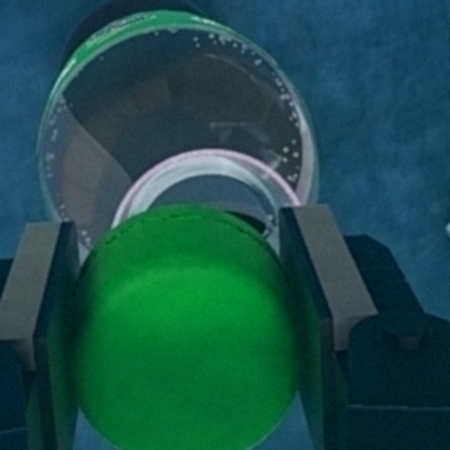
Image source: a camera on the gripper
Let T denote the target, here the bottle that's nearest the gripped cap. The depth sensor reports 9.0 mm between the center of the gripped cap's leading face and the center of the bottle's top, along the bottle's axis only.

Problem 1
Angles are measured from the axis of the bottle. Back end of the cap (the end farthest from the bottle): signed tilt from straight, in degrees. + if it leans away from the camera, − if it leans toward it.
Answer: 6°
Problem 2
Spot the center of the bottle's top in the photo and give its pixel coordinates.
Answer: (222, 282)
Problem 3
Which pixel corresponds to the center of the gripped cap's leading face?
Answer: (182, 306)
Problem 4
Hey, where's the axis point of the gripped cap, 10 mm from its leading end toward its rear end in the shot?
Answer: (184, 342)
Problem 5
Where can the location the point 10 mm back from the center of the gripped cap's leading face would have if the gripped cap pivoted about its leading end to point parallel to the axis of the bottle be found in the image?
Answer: (188, 333)
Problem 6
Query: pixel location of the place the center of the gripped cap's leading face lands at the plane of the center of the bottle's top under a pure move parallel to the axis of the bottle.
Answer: (176, 285)
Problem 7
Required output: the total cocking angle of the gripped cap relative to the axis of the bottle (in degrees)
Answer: 7
